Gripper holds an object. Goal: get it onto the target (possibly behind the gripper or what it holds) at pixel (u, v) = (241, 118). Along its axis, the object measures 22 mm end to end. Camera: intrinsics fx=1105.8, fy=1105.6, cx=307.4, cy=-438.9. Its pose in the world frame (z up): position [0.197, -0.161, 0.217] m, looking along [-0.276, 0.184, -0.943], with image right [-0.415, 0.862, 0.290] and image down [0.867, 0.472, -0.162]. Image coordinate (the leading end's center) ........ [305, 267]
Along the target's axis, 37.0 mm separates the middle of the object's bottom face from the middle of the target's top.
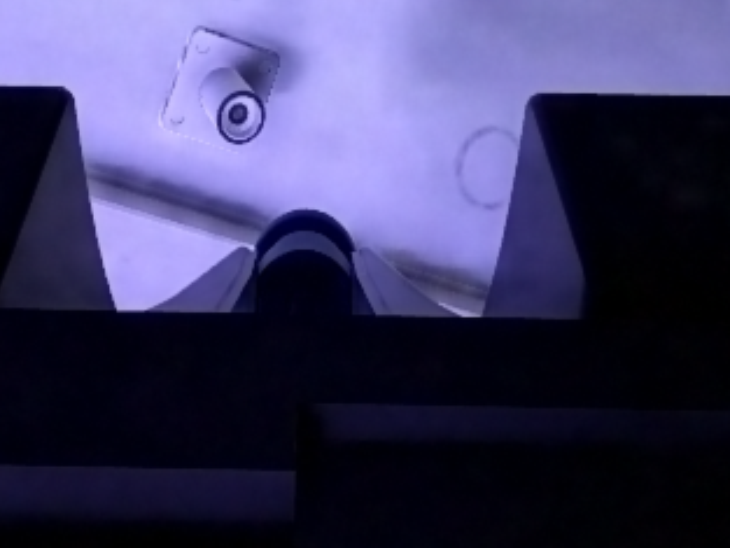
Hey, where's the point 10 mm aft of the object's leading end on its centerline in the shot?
[305, 297]

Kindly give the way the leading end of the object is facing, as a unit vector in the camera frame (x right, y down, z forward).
[-0.01, 0.24, 0.97]

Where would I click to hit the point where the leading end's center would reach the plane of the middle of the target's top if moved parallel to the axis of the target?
[241, 169]

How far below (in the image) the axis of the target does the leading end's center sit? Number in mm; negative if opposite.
8.1

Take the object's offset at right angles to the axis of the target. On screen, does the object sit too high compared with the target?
No

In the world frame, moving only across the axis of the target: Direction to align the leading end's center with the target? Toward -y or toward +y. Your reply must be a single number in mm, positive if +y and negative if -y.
-3.6

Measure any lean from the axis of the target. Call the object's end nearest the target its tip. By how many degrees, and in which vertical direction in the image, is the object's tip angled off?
4° down

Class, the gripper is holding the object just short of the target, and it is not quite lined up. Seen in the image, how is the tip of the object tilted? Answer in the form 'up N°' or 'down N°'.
down 4°

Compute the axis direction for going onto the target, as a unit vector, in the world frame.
[0.00, 0.00, -1.00]

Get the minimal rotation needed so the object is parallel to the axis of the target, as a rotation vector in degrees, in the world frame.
[-17, -3, 0]

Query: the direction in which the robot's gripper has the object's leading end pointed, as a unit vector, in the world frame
[-0.06, 0.29, -0.96]

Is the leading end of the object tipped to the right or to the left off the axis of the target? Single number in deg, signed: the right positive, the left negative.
17

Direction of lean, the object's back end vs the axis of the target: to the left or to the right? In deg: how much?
17 degrees left
